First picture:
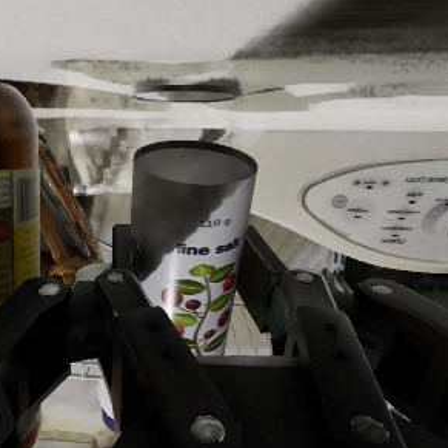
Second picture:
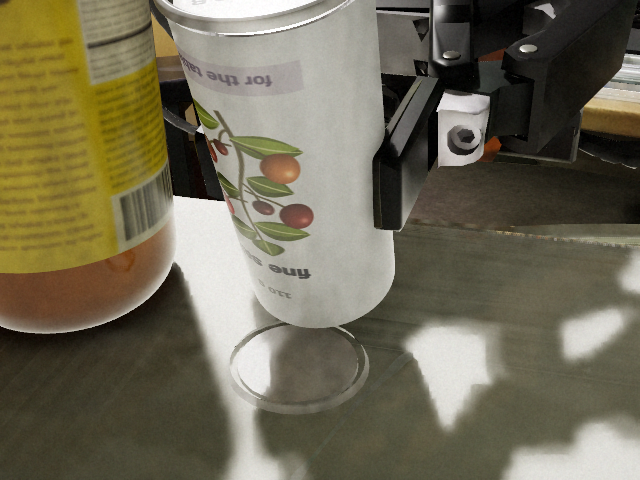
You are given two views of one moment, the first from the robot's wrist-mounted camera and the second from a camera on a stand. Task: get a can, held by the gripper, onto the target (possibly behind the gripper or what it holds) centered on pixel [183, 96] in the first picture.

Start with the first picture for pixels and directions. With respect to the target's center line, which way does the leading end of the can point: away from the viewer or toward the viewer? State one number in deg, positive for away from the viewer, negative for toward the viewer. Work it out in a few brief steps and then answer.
If it were straight, the can would be seen about 91° from end-on
It's seen about 110° from end-on
Its rear end leans 110 - 91 = 19° away from the viewer, so its leading end points toward the viewer
Final answer: -19
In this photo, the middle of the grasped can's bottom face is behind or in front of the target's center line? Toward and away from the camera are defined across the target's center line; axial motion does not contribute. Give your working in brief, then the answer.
The first picture: leading end at [194, 159], target at [183, 96]
The second picture: leading end at [323, 269], target at [297, 358]
Let g be the gap along the axis, d the offset away from the first picture's camera, and s the offset to the right in the first picture
s ≈ 4.7 mm
In the first picture it looks 20.1 mm out along the axis: 0.99 g + 0.11 d = 20.1
In the second picture it looks 24.6 mm out along the axis: 0.78 g - 0.61 d - 0.16 s = 24.6
Solving: g = 21.8 mm, d = -13.7 mm
Final answer: In front
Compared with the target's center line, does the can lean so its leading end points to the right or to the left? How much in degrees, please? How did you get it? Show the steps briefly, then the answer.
Leading end at [194, 159]
50 mm back along its center line: [180, 283]
If it were straight, that would be at [187, 305]
The difference has a component of 7.8 px to the left
At about 2.8 px/mm, that's 7.8 / 2.8 = 2.8 mm
Its rear end leans asin(2.8 / 50) = 3° that way, so its leading end points to the right
Final answer: Right, 3 degrees
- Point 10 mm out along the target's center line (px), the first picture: [182, 125]
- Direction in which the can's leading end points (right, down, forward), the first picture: [0.02, -0.89, -0.45]
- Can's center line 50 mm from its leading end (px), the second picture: [295, 128]
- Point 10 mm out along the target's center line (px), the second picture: [296, 330]
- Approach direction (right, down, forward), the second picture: [0.01, 0.87, 0.49]
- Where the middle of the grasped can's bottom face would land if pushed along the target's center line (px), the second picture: [323, 331]
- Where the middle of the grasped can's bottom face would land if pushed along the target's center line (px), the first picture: [197, 92]
